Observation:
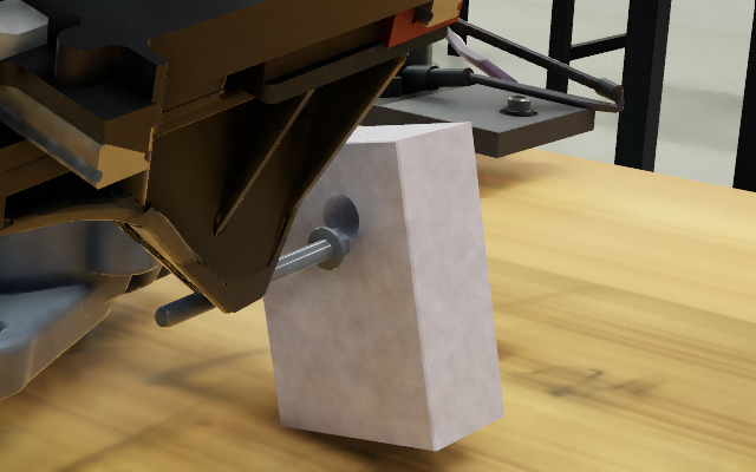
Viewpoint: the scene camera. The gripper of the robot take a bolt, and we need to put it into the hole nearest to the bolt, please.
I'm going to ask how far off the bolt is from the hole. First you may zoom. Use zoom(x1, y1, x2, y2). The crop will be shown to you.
zoom(240, 160, 390, 310)
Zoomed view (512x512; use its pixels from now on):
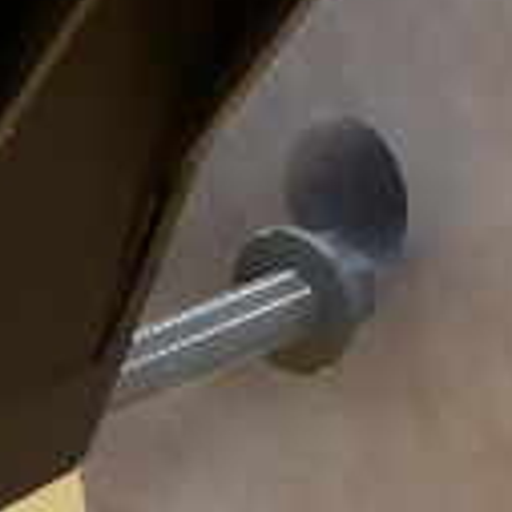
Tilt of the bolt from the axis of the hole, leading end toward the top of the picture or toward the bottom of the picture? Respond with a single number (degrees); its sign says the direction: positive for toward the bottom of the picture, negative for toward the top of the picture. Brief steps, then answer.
Leading end at [343, 280]
20 mm back along its center line: [159, 359]
If it were straight, that would be at [141, 343]
The difference has a component of 19.6 px toward the bottom of the picture
At about 14.96 px/mm, that's 19.6 / 14.96 = 1.3 mm
Its tail end leans asin(1.3 / 20) = 4° that way, so its leading end points toward the top of the picture
Answer: -4
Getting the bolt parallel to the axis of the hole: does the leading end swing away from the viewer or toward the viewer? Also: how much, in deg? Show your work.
If it were straight, the bolt would be seen about 45° from end-on
It's seen about 42° from end-on
Its tail end leans 45 - 42 = 3° toward the viewer, so its leading end points away from the viewer
Answer: Toward, 3 deg
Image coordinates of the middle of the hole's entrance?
[345, 194]
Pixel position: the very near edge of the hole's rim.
[402, 177]
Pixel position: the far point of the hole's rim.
[289, 212]
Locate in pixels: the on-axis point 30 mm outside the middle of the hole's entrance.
[37, 285]
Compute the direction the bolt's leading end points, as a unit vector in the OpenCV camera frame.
[0.60, -0.26, 0.76]
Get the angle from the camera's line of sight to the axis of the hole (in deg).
45 deg
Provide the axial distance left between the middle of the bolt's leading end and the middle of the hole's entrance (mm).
2.9 mm
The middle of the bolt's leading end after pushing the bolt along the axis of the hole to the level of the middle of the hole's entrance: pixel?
[371, 271]
